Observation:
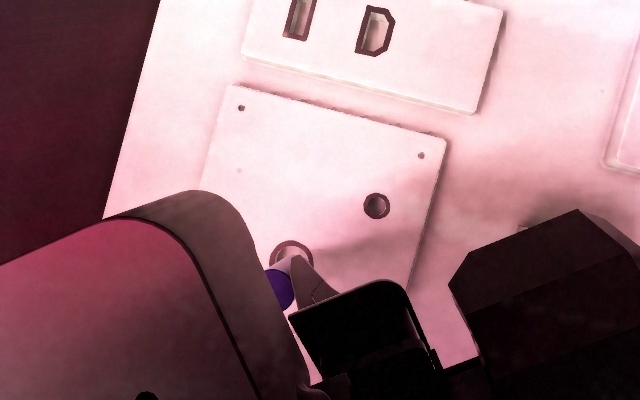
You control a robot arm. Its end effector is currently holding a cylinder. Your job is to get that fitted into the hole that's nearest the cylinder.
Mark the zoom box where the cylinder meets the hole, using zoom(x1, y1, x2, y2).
zoom(240, 210, 340, 310)
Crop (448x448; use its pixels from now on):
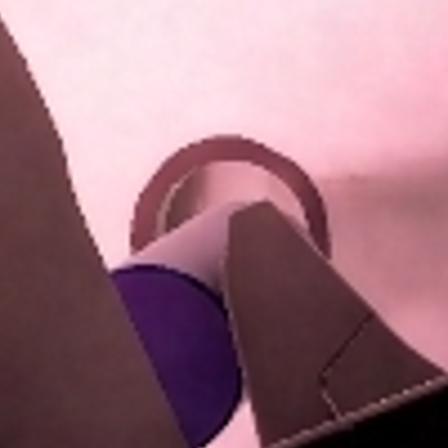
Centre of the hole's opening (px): [230, 239]
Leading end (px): [246, 279]
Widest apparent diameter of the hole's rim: 159 px
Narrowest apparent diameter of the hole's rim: 154 px
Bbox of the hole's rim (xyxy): [152, 160, 308, 319]
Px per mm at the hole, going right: 9.1
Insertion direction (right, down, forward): [0.10, 0.00, 0.99]
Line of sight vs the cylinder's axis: 12°
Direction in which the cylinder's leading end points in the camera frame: [0.12, 0.00, 0.99]

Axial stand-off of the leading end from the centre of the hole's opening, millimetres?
Hard to tell when looking along the axis: roughly 10 to 36 mm. A side view would help.
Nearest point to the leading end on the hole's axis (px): [203, 259]
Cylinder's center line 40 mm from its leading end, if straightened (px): [174, 344]
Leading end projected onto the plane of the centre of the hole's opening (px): [270, 258]

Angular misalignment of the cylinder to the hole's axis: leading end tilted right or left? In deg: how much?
Right, 1°

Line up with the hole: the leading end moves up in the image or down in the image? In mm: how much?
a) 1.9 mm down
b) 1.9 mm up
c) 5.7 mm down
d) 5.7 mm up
b

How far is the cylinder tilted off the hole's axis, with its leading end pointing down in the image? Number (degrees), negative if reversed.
0
